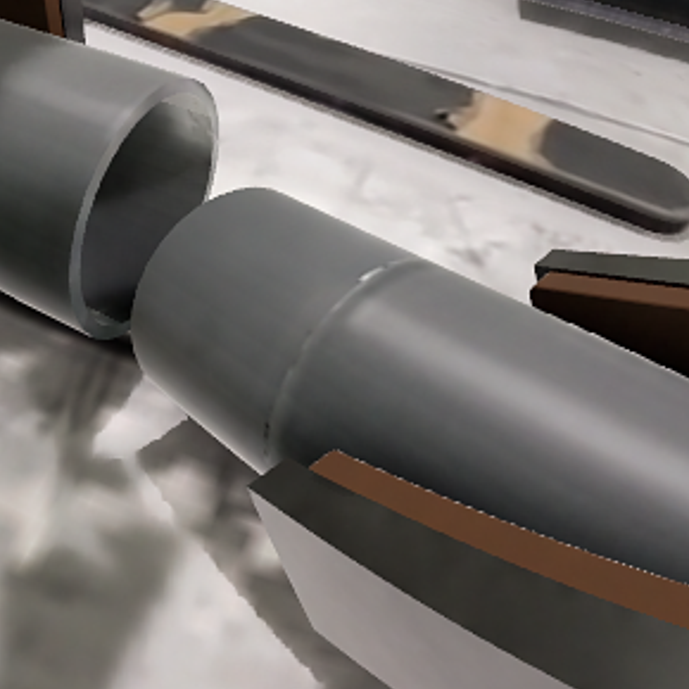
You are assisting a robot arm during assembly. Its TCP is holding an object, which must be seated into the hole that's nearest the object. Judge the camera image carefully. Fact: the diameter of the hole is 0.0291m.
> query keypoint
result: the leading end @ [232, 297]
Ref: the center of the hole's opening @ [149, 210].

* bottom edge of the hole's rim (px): [104, 324]
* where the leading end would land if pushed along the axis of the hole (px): [134, 255]
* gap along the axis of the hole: 13.4 mm
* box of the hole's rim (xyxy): [77, 92, 209, 322]
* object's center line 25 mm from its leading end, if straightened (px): [438, 379]

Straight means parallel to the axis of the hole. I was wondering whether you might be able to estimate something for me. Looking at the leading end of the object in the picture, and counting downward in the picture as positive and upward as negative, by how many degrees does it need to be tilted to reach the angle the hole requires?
+8°

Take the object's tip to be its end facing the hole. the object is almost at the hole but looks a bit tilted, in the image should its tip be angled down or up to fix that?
its tip should be angled down.

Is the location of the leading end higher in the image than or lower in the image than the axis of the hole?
lower

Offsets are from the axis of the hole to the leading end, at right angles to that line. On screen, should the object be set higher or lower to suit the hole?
higher
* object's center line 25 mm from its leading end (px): [394, 407]

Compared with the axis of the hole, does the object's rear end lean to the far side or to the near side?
near side

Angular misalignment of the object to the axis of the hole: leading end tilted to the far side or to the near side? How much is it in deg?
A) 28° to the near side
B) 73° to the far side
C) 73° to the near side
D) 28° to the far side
D
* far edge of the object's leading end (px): [297, 329]
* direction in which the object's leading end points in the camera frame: [-0.73, -0.32, 0.61]
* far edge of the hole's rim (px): [189, 231]
